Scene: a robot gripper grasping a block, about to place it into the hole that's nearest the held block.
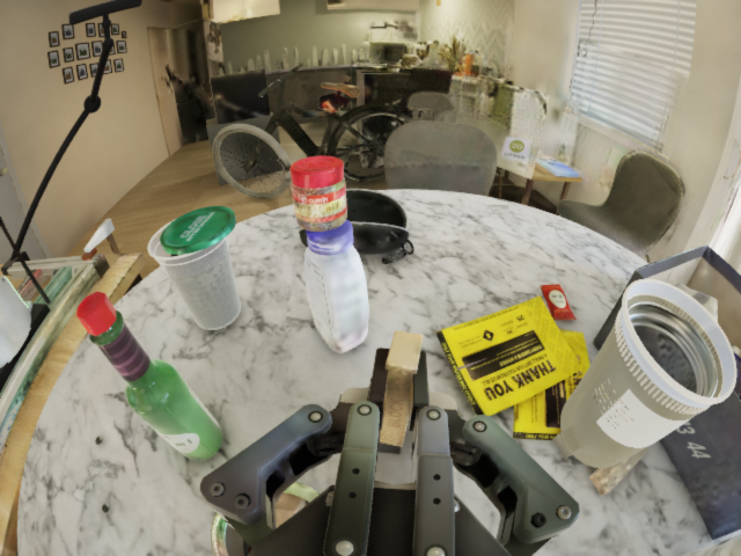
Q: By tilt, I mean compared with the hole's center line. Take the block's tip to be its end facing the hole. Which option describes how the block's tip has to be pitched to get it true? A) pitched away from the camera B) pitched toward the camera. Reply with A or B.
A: A
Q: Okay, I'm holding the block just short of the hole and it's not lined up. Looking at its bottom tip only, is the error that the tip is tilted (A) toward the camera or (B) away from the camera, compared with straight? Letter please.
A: A
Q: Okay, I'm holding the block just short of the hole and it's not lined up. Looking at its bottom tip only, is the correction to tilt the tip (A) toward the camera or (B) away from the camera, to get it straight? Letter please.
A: B
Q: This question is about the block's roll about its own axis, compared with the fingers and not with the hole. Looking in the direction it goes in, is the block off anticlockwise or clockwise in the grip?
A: clockwise
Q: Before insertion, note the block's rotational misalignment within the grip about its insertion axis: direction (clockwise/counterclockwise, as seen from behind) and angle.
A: Clockwise, 8°
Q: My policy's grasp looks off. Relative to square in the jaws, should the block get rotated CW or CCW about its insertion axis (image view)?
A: CCW
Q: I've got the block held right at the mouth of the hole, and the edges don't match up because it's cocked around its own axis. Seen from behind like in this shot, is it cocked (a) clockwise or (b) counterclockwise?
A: a
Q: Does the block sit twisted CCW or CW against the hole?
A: It sits twisted 7° CW.
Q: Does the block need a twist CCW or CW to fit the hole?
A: It needs a 7° twist CCW.
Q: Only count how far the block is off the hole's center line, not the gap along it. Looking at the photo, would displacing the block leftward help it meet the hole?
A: Yes
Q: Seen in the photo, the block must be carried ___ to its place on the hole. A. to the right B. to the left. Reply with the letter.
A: B
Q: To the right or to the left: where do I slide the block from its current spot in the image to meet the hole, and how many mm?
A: To the left, 3.1 mm
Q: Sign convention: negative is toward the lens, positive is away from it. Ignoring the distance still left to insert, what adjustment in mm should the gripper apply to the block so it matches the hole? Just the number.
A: 4.2
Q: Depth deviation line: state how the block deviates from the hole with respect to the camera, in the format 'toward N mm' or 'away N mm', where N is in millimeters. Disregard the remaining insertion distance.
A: toward 4.2 mm
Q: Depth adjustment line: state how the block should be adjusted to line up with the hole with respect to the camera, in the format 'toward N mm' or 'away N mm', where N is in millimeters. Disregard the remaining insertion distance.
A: away 4.2 mm
